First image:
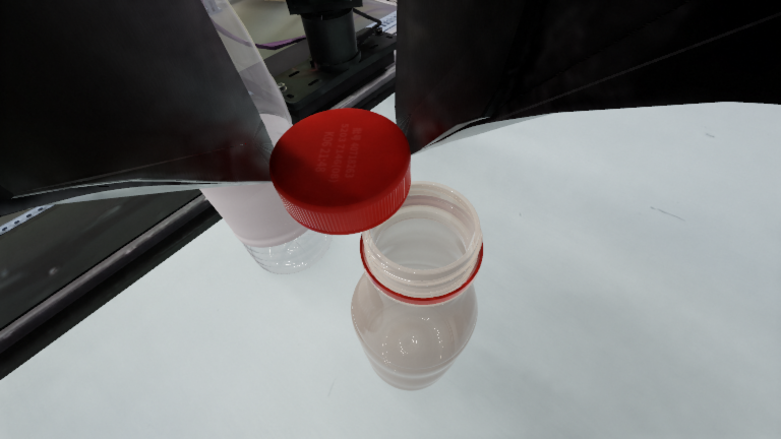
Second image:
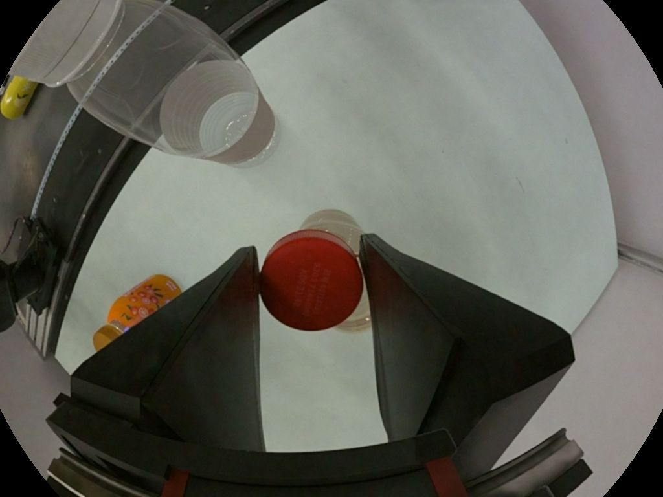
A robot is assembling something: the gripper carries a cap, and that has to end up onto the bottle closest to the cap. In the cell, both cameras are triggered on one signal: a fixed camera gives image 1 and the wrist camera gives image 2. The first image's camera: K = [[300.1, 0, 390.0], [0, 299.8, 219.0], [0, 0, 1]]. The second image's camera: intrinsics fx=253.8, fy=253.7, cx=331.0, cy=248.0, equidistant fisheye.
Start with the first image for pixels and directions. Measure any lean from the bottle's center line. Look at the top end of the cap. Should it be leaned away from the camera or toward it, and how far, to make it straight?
Away from the camera, 3 degrees
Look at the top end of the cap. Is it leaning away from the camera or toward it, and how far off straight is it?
Toward the camera, 3 degrees
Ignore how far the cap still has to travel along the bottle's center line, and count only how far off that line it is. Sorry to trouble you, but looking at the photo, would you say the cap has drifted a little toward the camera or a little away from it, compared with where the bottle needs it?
away
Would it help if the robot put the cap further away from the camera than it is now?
No
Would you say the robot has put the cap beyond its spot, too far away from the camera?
Yes
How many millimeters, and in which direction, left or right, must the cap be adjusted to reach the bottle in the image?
22 mm, right
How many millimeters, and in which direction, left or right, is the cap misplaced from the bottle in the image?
22 mm, left
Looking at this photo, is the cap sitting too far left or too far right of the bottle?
It's sitting too far left.
